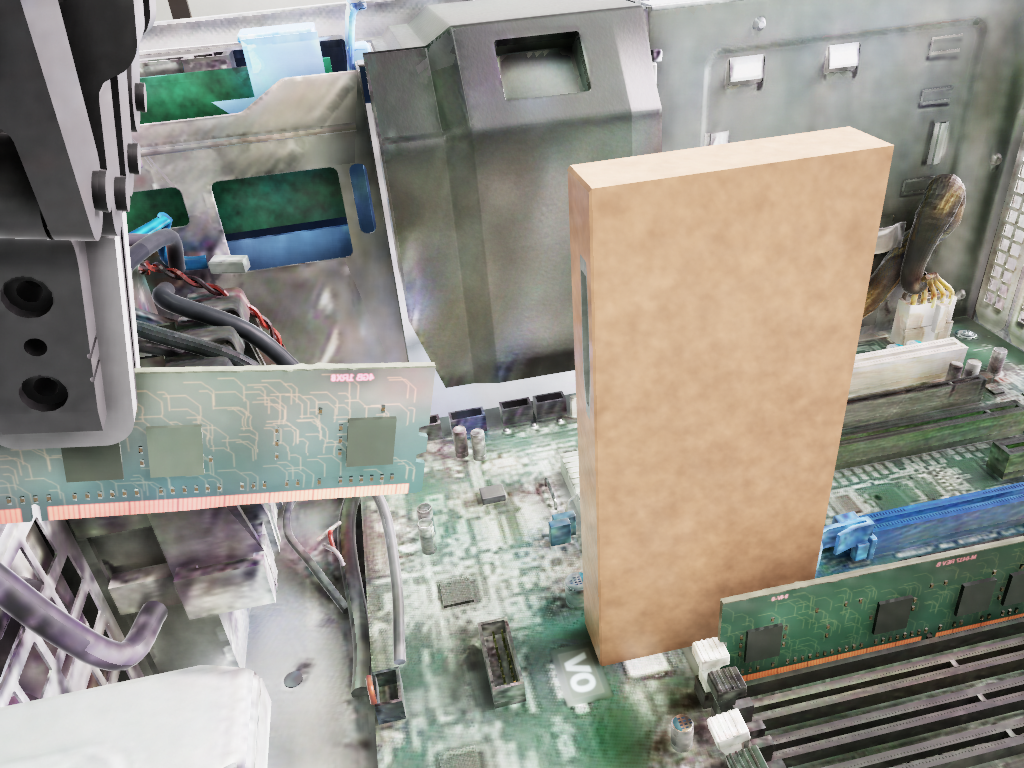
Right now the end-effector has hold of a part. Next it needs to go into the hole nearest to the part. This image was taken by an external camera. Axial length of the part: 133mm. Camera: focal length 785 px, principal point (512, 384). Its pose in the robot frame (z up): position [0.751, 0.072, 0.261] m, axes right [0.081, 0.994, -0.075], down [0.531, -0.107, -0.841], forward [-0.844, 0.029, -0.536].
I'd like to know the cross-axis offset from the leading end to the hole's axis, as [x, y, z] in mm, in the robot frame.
[-8.7, -1.1, 9.1]
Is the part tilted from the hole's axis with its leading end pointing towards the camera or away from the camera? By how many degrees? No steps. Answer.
Away, 12°
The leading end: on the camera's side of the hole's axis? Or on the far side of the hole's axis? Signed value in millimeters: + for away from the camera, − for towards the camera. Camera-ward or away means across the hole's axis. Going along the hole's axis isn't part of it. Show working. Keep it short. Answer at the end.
Leading end at (427, 430), hole at (585, 342)
Gap along the axis ≈ 36.3 mm
Pushed straight in, it lands at (598, 399)
Its miss has a component of 2.7 px towards the camera
Scale that way ≈ 1.1 px/mm
Offset = 2.7 / 1.1 = 2.5 mm
So: -2.5
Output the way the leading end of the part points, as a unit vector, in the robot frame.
[-0.22, 0.95, -0.23]
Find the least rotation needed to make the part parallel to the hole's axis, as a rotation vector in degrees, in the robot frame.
[13, 2, -6]
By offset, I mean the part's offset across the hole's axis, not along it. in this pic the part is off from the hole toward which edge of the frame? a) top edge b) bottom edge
b
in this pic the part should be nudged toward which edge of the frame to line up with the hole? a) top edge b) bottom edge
a
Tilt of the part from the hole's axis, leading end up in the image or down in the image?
Down
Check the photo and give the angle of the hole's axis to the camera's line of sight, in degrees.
77°
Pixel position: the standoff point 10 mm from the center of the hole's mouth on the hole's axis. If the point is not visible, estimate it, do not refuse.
(540, 350)
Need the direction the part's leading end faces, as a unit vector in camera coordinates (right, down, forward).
[0.94, -0.03, 0.33]
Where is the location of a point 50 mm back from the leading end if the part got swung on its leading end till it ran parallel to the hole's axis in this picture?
(175, 475)
